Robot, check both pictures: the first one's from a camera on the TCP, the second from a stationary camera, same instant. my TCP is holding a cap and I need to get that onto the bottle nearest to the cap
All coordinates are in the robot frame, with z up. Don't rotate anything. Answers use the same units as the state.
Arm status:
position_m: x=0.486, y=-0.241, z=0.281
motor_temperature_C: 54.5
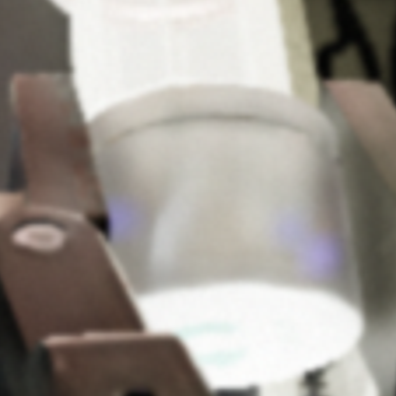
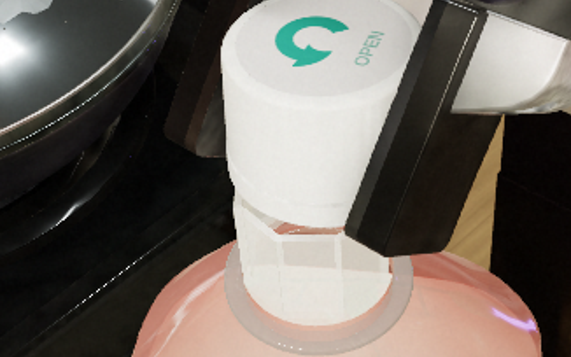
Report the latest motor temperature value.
54.5 C
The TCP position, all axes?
x=0.486, y=-0.241, z=0.281
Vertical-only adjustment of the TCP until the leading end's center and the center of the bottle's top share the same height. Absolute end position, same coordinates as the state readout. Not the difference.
x=0.486, y=-0.241, z=0.277
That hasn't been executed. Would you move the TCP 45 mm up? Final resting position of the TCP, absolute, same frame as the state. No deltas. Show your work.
Now at x=0.486, y=-0.241, z=0.281
Move by x=0.000, y=0.000, z=0.045
x: 0.486 + 0.000 = 0.486
y: -0.241 + 0.000 = -0.241
z: 0.281 + 0.045 = 0.326
=> x=0.486, y=-0.241, z=0.326
